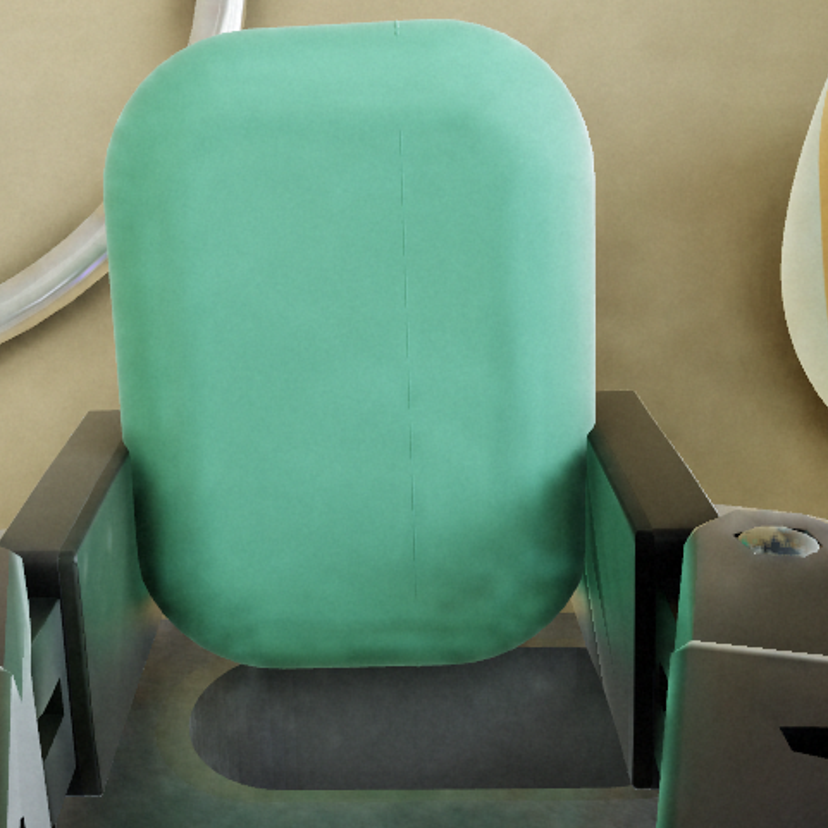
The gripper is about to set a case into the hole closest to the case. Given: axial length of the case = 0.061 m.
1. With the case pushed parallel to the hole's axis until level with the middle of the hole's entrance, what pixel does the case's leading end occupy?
(367, 688)
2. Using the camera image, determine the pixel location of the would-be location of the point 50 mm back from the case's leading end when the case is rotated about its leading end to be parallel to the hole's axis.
(348, 145)
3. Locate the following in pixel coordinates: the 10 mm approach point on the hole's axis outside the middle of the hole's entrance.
(436, 618)
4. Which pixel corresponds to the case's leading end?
(366, 657)
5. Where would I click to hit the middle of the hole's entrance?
(438, 711)
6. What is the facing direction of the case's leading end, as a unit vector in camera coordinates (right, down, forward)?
[0.04, 0.98, 0.19]
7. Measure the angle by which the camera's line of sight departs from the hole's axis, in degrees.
58 degrees
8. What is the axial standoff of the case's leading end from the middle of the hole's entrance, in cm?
0.4 cm
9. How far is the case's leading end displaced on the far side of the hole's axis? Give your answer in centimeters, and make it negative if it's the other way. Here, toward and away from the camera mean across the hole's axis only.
+0.4
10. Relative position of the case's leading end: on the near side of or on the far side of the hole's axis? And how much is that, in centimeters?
far side, 0.4 cm
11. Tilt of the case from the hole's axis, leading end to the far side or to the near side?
near side
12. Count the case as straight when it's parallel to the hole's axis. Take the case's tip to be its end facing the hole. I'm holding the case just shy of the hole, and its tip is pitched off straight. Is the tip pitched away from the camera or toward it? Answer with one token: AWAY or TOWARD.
TOWARD
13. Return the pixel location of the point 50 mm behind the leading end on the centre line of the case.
(345, 143)
